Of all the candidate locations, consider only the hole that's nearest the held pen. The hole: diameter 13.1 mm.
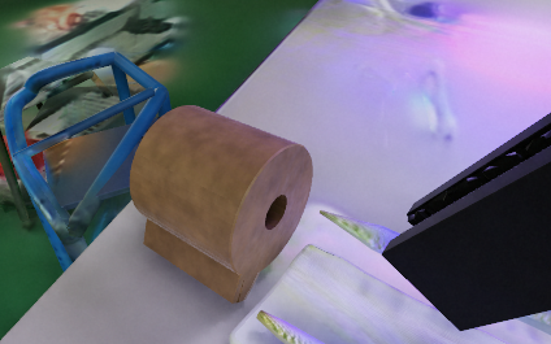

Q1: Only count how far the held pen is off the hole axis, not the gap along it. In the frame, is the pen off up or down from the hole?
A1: up

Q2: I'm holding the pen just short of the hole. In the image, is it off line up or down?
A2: up

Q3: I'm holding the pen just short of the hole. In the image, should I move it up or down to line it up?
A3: down

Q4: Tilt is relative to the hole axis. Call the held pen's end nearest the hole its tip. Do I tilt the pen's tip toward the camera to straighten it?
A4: No.

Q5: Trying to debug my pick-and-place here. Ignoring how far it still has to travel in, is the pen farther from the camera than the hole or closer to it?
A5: Farther

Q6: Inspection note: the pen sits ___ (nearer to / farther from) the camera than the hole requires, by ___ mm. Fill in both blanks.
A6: Farther from, 2.6 mm

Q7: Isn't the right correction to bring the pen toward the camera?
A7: Yes
